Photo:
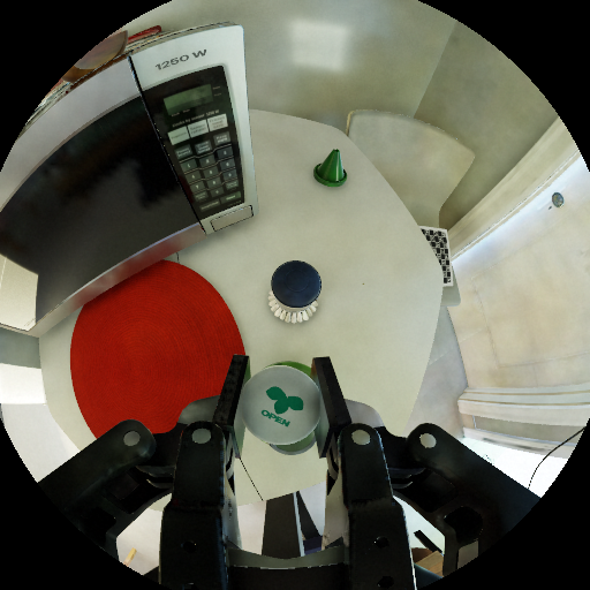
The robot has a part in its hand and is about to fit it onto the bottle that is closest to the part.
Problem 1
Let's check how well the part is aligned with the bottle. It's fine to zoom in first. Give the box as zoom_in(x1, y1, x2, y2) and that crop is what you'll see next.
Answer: zoom_in(190, 300, 370, 480)
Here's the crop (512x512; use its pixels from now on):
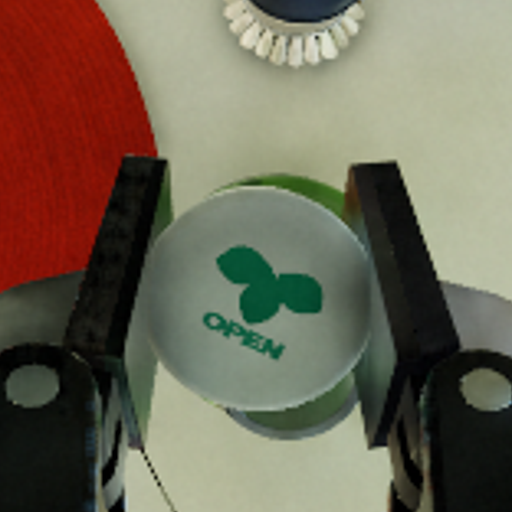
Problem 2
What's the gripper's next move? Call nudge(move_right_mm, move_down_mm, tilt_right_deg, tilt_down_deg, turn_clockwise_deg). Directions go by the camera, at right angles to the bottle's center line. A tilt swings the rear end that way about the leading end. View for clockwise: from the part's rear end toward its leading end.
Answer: nudge(5.3, 17.1, -1, 0, 0)
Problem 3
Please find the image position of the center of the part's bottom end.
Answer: (256, 282)
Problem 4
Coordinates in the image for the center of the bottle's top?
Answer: (290, 374)
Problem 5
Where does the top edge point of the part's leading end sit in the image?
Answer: (256, 185)
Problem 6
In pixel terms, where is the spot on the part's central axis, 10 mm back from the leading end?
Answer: (257, 295)
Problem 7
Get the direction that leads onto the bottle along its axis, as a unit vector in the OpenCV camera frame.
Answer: [-0.06, 0.30, 0.95]
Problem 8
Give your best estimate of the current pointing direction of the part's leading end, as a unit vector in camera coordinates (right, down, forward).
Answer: [-0.08, 0.30, 0.95]
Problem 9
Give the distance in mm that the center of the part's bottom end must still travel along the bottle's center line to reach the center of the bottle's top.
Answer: 7 mm
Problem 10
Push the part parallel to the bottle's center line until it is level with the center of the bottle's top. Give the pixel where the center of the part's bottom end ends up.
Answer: (256, 275)
